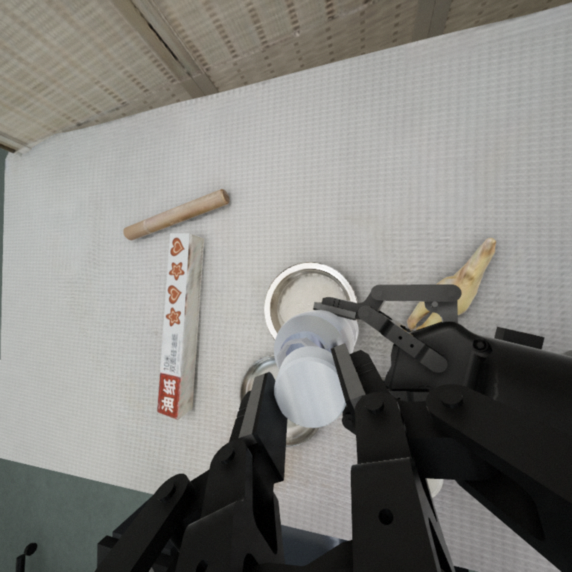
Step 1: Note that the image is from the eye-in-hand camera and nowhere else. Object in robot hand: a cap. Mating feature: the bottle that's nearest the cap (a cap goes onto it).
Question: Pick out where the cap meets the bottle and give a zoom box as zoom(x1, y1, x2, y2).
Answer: zoom(270, 280, 440, 450)
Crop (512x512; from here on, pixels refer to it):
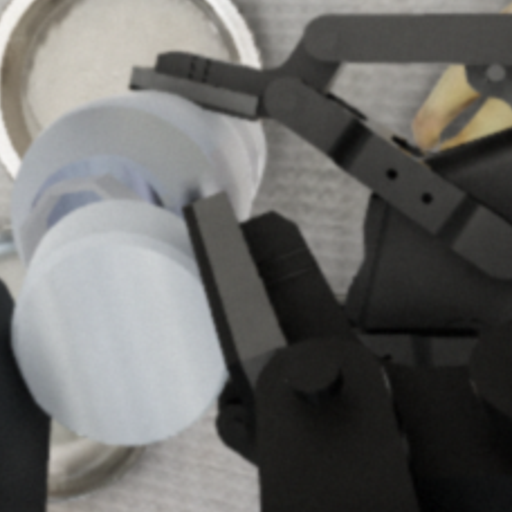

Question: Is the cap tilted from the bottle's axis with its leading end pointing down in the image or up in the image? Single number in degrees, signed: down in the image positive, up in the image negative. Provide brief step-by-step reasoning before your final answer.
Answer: Leading end at (123, 295)
10 mm back along its center line: (121, 323)
If it were straight, that would be at (109, 314)
The difference has a component of 8.2 px down in the image
At about 6.87 px/mm, that's 8.2 / 6.87 = 1.2 mm
Its back end leans asin(1.2 / 10) = 7° that way, so its leading end points up in the image
Final answer: -7
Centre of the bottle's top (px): (80, 247)
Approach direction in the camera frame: [0.31, 0.04, 0.95]
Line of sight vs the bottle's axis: 20°
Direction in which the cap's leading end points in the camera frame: [0.13, -0.08, 0.99]
